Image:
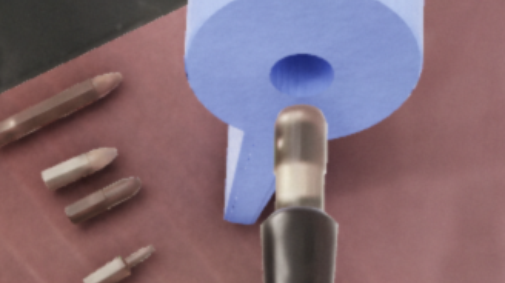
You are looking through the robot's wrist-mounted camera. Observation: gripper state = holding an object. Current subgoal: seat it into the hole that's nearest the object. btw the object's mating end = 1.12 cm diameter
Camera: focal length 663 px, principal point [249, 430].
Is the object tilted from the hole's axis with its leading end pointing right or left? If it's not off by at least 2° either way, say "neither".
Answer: neither
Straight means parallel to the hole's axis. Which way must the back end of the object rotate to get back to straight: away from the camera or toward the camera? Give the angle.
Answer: Toward the camera, 8°
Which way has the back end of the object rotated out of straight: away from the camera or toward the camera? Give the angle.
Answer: Away from the camera, 8°
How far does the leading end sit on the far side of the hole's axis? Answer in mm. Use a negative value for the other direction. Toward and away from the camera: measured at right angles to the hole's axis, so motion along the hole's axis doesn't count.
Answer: -4
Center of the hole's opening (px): [301, 76]
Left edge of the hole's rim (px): [269, 76]
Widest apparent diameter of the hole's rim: 65 px
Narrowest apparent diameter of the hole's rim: 43 px
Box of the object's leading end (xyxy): [275, 102, 325, 125]
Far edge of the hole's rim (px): [301, 96]
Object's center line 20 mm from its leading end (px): [298, 209]
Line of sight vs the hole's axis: 54°
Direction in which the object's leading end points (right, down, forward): [0.02, -1.00, -0.01]
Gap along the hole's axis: 12 mm
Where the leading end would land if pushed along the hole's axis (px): [302, 63]
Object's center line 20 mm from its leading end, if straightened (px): [297, 204]
